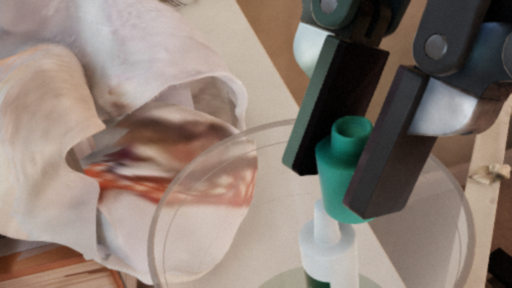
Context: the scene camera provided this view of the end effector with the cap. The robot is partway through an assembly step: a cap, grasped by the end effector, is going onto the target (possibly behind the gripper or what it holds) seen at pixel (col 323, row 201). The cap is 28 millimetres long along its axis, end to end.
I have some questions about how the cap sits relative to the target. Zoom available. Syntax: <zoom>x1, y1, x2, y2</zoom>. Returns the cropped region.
<zoom>270, 120, 390, 240</zoom>
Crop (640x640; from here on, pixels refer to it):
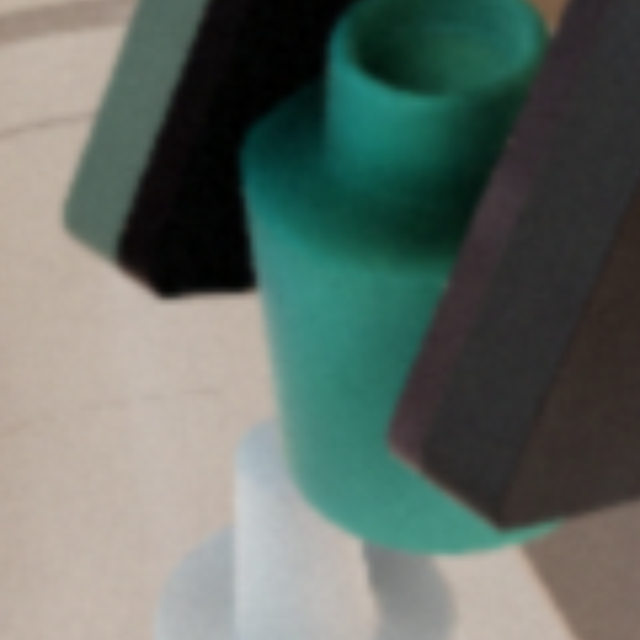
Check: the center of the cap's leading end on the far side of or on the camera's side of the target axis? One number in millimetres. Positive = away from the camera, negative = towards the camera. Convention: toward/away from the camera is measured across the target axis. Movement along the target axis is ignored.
-3
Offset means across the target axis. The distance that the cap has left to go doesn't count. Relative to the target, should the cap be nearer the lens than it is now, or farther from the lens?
Farther
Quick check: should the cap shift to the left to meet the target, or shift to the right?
It should shift to the left.
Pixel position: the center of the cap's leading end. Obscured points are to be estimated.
(452, 437)
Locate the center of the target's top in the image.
(287, 434)
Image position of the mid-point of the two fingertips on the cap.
(383, 356)
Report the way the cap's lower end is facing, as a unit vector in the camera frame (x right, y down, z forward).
[0.14, 0.76, 0.64]
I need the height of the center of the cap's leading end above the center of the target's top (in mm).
3 mm
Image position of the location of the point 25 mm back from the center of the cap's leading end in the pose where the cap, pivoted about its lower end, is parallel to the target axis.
(442, 77)
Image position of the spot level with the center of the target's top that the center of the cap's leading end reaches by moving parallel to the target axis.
(453, 474)
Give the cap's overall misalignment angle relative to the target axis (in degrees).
0 degrees
